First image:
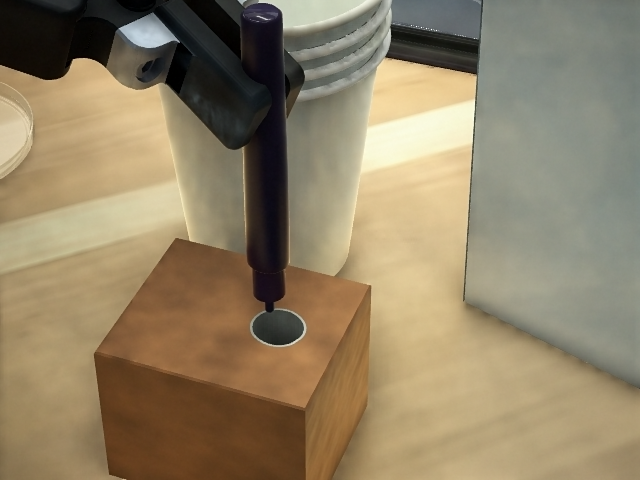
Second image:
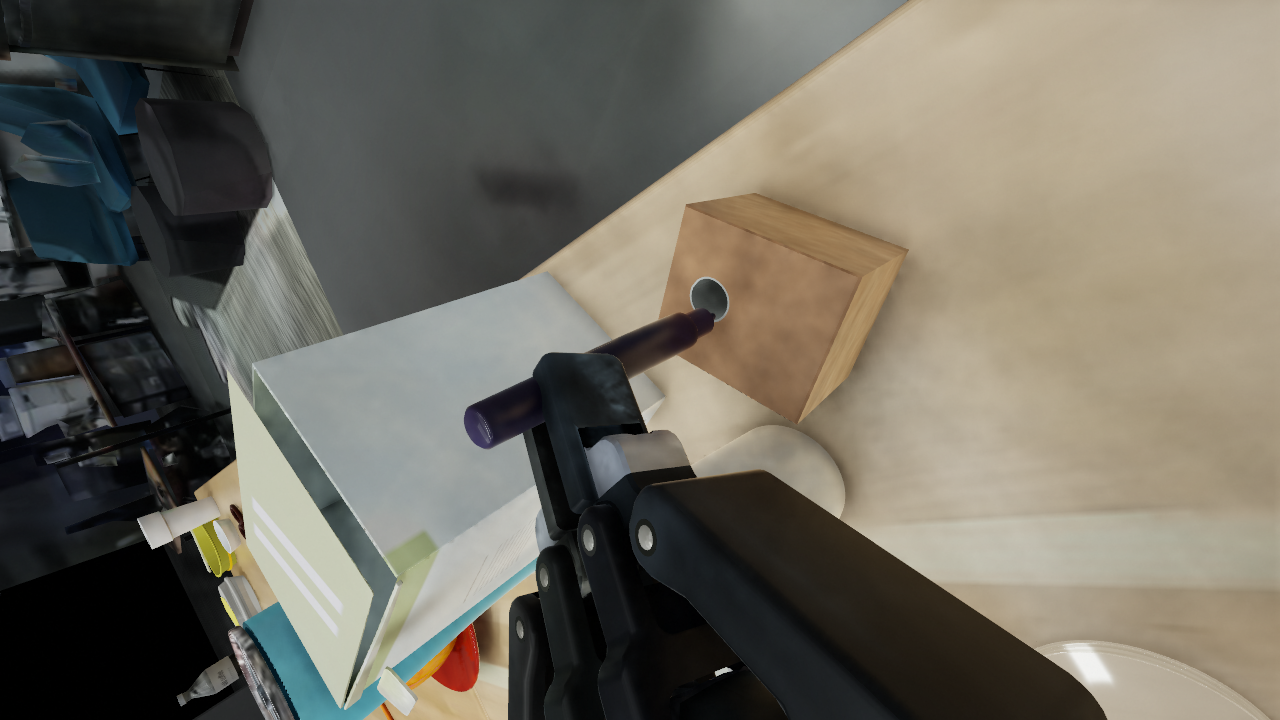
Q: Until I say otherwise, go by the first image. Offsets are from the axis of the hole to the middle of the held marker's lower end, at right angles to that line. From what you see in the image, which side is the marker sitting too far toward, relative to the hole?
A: The left

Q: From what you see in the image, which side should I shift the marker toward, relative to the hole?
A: The right

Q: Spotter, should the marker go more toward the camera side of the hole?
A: Yes
